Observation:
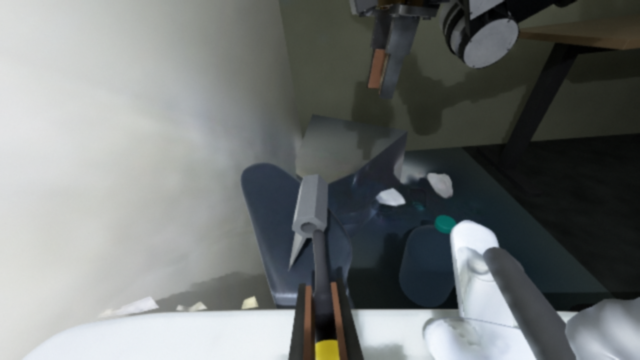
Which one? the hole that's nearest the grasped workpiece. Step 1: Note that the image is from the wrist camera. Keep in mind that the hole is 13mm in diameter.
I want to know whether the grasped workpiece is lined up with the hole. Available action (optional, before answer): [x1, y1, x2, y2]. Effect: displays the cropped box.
[260, 190, 360, 290]
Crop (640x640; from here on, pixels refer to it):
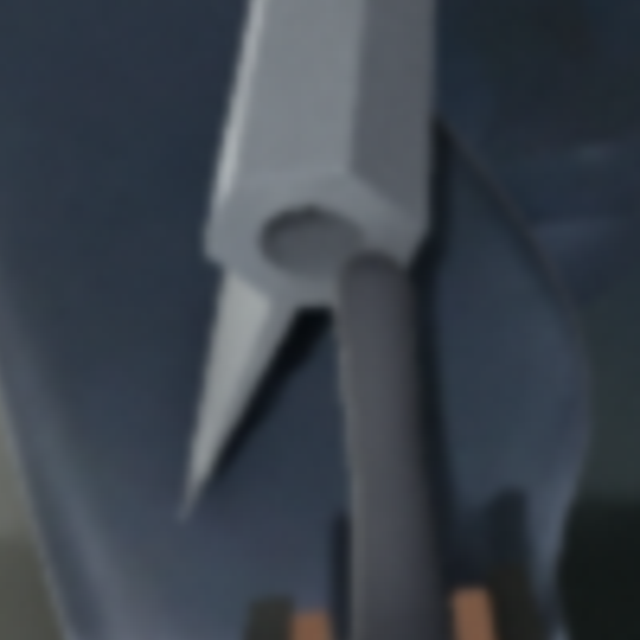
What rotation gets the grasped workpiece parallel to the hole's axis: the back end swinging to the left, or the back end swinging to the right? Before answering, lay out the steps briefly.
Leading end at (370, 262)
30 mm back along its center line: (390, 503)
If it were straight, that would be at (353, 502)
The difference has a component of 37.2 px to the right
At about 9.93 px/mm, that's 37.2 / 9.93 = 3.7 mm
Its back end leans asin(3.7 / 30) = 7° that way, so its leading end points to the left
Final answer: Left
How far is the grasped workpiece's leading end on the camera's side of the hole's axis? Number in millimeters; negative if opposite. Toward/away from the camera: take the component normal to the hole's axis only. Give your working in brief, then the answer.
Leading end at (370, 262), hole at (313, 244)
Gap along the axis ≈ 1.1 mm
Pushed straight in, it lands at (371, 255)
Its miss has a component of 6.0 px further from the camera
Scale that way ≈ 5.43 px/mm
Offset = 6.0 / 5.43 = 1.1 mm
Final answer: -1.1
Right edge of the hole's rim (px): (368, 249)
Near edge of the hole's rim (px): (316, 207)
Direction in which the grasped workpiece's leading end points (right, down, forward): [-0.07, -0.62, 0.78]
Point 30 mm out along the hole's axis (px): (286, 480)
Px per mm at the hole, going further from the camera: 5.5
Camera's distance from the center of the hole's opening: 16.4 cm
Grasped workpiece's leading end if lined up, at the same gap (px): (312, 251)
